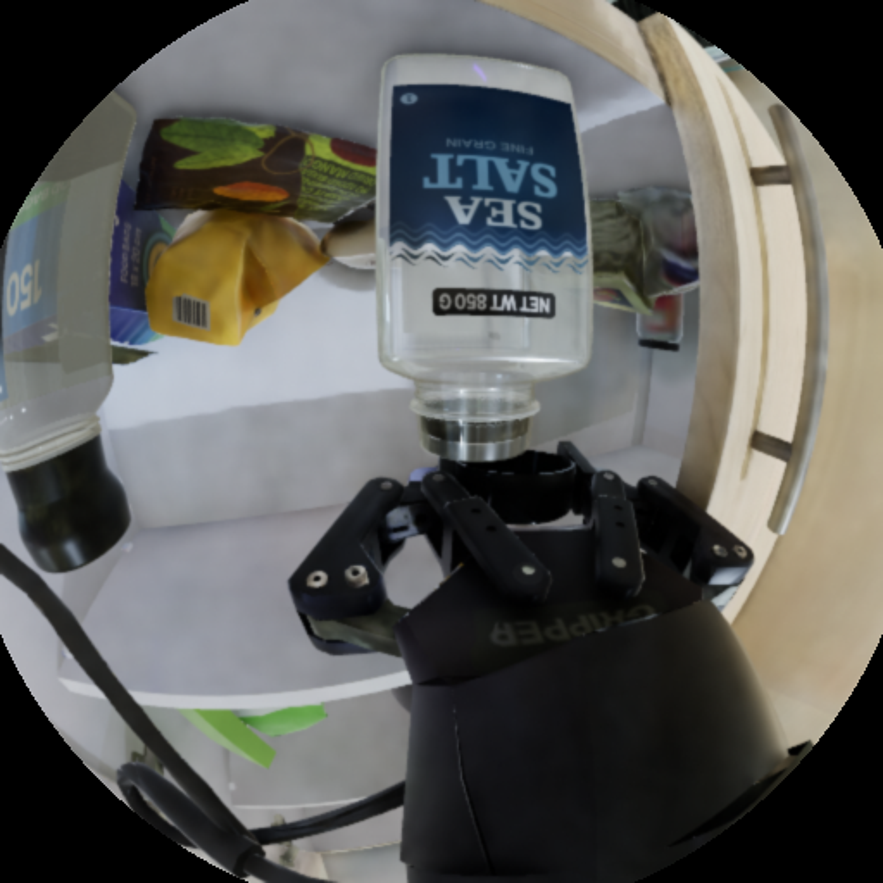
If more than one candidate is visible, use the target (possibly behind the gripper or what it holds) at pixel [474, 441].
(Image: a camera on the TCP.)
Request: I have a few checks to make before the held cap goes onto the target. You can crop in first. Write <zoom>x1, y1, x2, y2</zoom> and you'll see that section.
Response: <zoom>360, 310, 670, 620</zoom>
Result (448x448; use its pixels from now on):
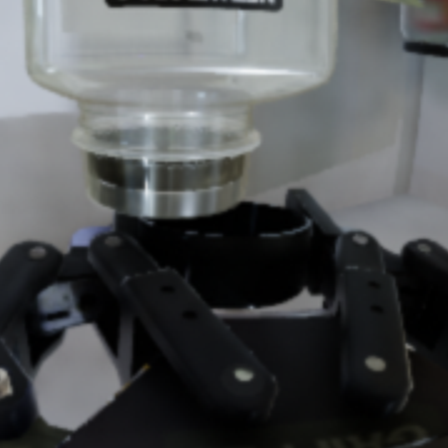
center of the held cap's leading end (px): [224, 214]
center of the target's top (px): [165, 188]
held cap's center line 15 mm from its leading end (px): [221, 261]
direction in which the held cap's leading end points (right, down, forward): [0.01, -0.99, -0.16]
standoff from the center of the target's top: 7.2 mm
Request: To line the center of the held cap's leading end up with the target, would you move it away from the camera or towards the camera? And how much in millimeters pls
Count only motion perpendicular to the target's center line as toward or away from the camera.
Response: Unclear from this view: somewhere between 4.0 mm towards and 7.0 mm away. A closer look or another angle would help.
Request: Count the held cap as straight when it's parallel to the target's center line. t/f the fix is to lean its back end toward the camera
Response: false
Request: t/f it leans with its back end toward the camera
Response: true
